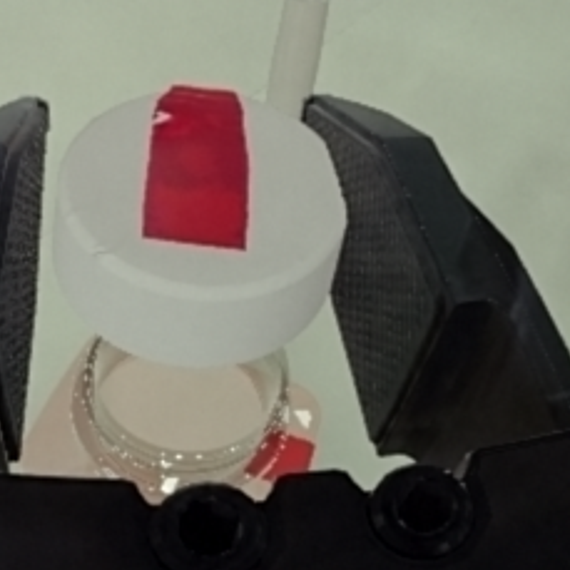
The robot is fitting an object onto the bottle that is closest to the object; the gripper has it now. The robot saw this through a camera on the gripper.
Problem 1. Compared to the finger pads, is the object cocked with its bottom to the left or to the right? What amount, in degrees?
left, 1°

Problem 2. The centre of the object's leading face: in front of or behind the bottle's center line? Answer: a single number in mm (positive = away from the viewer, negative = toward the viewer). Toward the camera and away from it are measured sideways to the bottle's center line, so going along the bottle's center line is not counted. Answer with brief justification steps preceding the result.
Bottom at (195, 247), bottle at (189, 366)
Gap along the axis ≈ 30.1 mm
Pushed straight on, it lands at (178, 356)
Its miss has a component of 8.1 px away from the viewer
Scale that way ≈ 4.85 px/mm
Offset = 8.1 / 4.85 = 1.7 mm
Answer: +1.7

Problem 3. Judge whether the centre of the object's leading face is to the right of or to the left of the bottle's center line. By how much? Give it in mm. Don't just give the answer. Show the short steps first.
Bottom at (195, 247), bottle at (189, 366)
Gap along the axis ≈ 30.1 mm
Pushed straight on, it lands at (178, 356)
Its miss has a component of 12.7 px to the left
Scale that way ≈ 5.83 px/mm
Offset = 12.7 / 5.83 = 2.2 mm
Answer: left, 2.2 mm

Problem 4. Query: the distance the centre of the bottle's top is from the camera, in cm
12.7 cm

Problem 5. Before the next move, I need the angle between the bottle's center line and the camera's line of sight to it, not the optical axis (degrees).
31°

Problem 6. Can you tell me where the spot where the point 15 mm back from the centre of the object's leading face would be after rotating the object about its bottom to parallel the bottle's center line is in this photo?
(206, 172)
